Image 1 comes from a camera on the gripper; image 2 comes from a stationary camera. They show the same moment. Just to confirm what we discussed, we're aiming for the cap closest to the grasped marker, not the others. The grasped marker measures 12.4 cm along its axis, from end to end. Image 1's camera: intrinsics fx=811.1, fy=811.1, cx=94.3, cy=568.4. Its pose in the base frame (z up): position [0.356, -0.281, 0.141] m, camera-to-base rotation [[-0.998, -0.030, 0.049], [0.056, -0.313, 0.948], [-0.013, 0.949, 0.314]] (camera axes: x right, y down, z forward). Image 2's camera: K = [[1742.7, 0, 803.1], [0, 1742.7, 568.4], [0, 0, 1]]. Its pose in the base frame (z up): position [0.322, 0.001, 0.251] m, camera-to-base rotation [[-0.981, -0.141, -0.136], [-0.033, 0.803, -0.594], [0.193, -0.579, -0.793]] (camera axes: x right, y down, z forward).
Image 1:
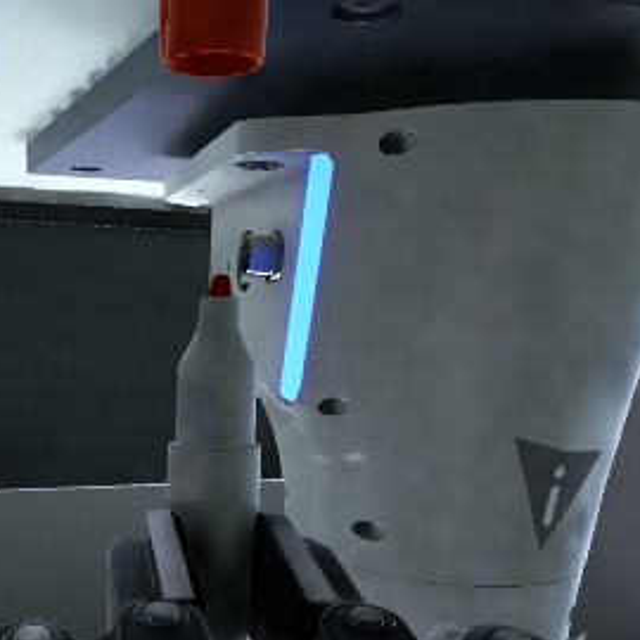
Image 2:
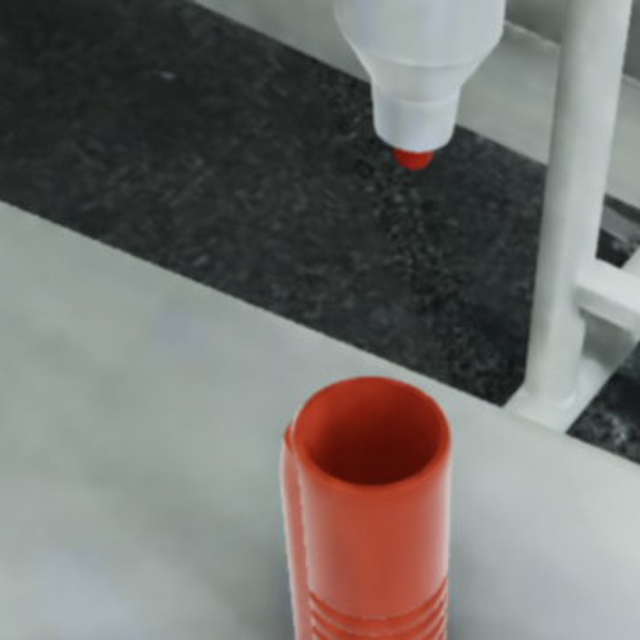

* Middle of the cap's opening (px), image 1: [213, 63]
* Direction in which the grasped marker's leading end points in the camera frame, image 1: [0.01, -0.97, -0.24]

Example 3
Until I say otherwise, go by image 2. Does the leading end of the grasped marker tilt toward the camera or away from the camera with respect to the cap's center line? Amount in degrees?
Toward, 4.1°
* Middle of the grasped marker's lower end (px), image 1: [221, 274]
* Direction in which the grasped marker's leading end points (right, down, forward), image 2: [-0.21, 0.64, 0.74]
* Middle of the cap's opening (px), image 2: [371, 433]

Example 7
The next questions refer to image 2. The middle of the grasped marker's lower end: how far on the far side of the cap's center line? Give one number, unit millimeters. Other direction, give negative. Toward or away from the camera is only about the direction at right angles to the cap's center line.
5

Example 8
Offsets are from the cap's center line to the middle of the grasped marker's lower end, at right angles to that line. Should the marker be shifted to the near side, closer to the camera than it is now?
Yes
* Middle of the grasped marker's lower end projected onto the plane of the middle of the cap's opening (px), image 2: [407, 401]
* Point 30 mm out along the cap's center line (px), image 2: [370, 229]
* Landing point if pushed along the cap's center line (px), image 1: [234, 55]
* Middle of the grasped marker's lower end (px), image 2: [412, 164]
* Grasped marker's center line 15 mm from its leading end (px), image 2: [418, 27]
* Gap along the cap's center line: 34 mm
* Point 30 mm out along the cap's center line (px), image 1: [203, 251]
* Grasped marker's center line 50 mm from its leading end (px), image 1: [210, 547]

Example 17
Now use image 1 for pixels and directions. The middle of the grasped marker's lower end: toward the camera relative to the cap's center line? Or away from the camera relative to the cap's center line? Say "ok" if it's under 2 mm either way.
Toward

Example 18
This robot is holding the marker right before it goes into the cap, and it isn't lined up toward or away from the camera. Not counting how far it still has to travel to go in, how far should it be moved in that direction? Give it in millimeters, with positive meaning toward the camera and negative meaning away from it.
-5 mm

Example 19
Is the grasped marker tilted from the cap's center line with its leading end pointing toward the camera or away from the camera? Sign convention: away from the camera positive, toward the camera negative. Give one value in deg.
4.2
